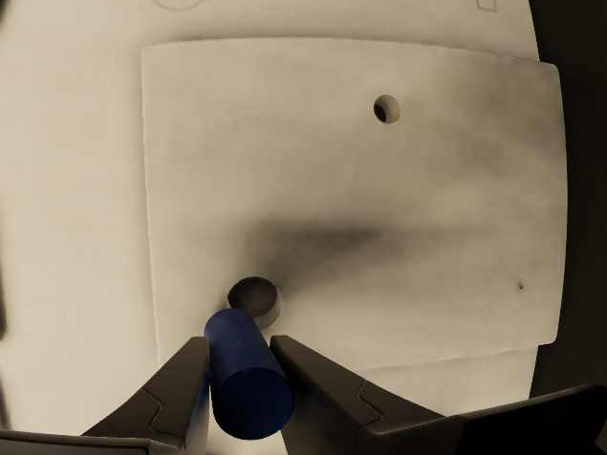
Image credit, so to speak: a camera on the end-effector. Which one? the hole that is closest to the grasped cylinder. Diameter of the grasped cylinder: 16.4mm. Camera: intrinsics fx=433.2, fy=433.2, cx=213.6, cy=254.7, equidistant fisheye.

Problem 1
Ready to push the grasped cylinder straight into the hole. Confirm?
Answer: Not yet. Tilt the grasped cylinder's back end 6° to the left, pivoting on its leading end. Shift the grasped cylinder 7.8 mm to the right and 8.2 mm toward the viewer. Then guide it straight in.
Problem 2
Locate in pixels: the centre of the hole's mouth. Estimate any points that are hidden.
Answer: (254, 304)
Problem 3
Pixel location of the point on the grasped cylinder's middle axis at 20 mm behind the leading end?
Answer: (238, 356)
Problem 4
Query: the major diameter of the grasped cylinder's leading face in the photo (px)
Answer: 54
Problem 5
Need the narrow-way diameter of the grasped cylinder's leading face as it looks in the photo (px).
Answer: 51
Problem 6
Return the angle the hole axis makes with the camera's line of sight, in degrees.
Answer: 15
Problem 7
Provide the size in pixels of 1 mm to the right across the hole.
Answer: 3.3
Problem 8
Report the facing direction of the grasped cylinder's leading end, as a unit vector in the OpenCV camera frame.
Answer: [-0.06, -0.12, 0.99]
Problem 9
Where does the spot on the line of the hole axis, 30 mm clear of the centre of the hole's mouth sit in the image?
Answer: (260, 336)
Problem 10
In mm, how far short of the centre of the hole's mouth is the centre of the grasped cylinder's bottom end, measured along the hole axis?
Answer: Unclear from nearly end-on: about 0 to 12 mm. A side view would settle it.
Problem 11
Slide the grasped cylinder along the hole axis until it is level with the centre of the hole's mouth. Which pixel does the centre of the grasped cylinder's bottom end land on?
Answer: (230, 331)
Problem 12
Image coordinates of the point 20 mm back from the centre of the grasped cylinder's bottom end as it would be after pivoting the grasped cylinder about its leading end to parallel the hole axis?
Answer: (230, 358)
